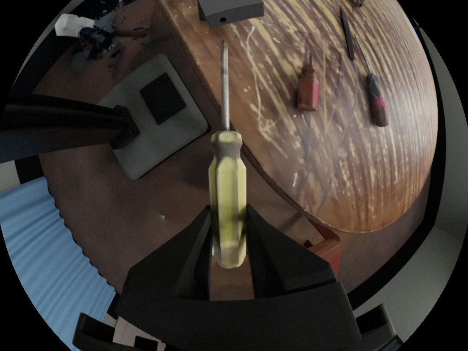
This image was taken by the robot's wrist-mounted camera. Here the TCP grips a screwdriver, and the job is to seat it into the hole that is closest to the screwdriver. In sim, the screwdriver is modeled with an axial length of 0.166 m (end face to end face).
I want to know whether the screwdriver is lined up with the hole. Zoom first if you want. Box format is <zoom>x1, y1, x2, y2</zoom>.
<zoom>170, 0, 270, 100</zoom>
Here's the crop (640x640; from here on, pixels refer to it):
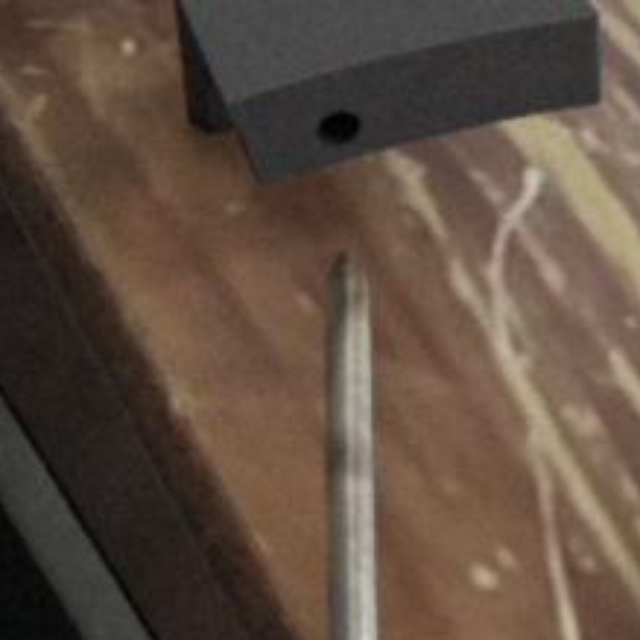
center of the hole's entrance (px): (338, 128)
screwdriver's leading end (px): (346, 252)
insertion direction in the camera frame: [-0.28, -0.96, 0.04]
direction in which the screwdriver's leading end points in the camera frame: [-0.02, -0.99, -0.17]
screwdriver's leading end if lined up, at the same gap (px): (396, 238)
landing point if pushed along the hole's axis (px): (293, 142)
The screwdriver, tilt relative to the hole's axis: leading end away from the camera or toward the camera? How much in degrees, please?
7.8° toward
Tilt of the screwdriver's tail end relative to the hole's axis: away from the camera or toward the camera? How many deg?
7.8° away
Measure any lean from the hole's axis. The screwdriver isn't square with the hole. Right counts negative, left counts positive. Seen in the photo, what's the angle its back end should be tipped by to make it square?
-17.4°
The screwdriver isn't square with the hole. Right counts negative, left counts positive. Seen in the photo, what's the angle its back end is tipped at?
17.4°
